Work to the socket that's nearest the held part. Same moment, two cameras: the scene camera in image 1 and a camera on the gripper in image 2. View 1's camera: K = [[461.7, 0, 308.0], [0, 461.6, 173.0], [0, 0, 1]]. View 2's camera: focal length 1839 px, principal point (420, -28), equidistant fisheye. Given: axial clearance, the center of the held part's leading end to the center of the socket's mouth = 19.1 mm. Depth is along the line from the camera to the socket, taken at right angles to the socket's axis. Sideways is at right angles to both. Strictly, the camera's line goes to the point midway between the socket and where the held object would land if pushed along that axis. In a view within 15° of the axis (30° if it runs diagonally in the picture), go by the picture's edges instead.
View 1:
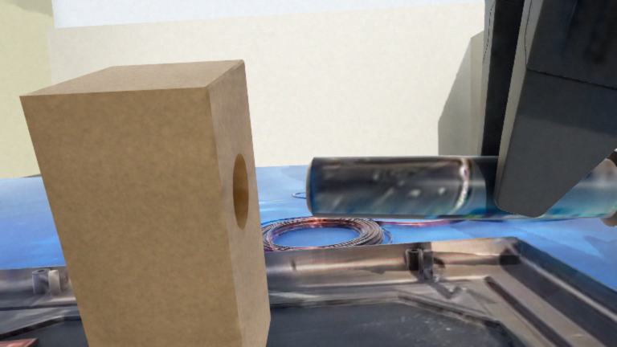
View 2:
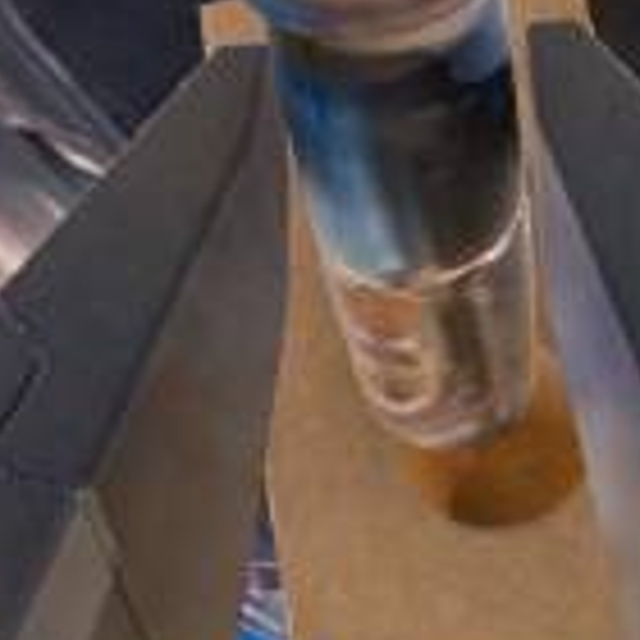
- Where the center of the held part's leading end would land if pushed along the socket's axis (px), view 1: (242, 189)
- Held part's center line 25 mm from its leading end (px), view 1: (399, 187)
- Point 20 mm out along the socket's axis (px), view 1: (312, 189)
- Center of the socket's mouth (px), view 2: (497, 432)
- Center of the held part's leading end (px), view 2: (449, 374)
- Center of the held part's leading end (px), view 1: (309, 187)
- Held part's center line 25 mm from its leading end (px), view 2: (430, 268)
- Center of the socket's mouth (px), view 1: (241, 191)

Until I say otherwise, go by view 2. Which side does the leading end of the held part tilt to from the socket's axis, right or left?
Left

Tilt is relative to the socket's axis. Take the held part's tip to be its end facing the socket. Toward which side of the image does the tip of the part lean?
Left
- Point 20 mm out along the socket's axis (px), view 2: (467, 368)
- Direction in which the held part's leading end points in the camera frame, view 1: [-0.99, 0.00, 0.15]
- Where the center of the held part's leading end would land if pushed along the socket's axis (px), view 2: (479, 434)

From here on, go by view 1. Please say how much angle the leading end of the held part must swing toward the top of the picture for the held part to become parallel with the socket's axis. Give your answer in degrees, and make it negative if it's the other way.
-2.3

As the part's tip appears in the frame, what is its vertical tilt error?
Tip tilted up

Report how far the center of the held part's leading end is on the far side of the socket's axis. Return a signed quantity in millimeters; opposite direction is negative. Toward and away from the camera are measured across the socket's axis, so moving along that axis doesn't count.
+1.8
